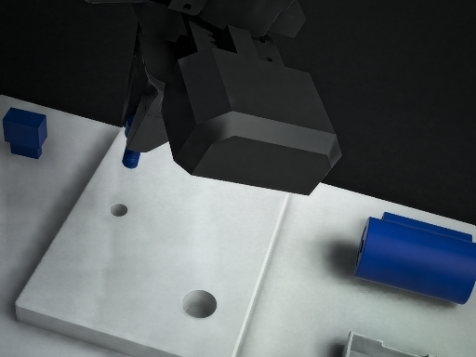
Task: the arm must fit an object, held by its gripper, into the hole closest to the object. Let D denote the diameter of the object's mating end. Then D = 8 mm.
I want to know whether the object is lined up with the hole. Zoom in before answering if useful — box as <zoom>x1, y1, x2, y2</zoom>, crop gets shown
<zoom>70, 150, 180, 260</zoom>
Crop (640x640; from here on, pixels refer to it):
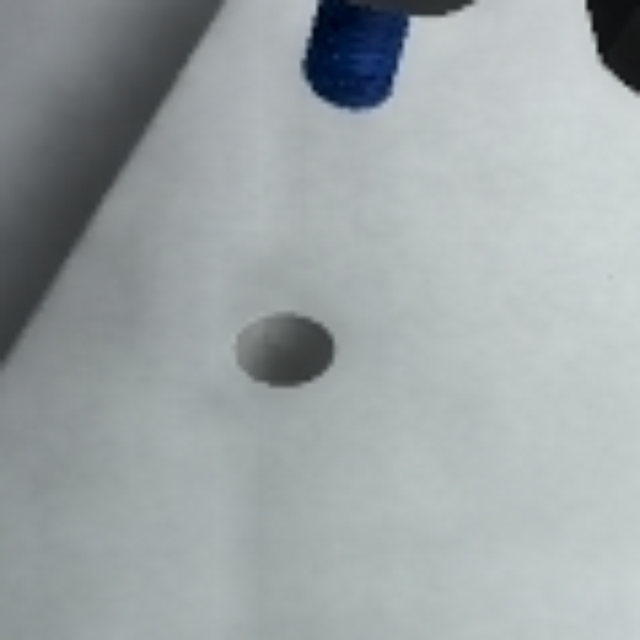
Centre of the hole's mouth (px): (283, 348)
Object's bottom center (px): (346, 77)
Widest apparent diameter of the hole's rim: 100 px
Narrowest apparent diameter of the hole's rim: 70 px
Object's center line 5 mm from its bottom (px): (357, 38)
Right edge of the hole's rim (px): (333, 349)
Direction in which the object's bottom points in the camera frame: [-0.27, 0.66, 0.70]
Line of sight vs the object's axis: 44 deg
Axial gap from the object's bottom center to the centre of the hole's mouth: 31.6 mm
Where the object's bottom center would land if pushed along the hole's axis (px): (337, 328)
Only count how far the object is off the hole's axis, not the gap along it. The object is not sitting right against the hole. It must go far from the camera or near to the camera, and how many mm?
Near to the camera, by 2.7 mm.
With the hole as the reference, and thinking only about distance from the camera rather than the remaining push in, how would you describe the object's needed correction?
Closer to the camera
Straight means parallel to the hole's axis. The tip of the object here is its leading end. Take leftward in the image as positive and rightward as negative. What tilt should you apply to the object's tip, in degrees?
-9°
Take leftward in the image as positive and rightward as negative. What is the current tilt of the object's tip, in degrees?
9°
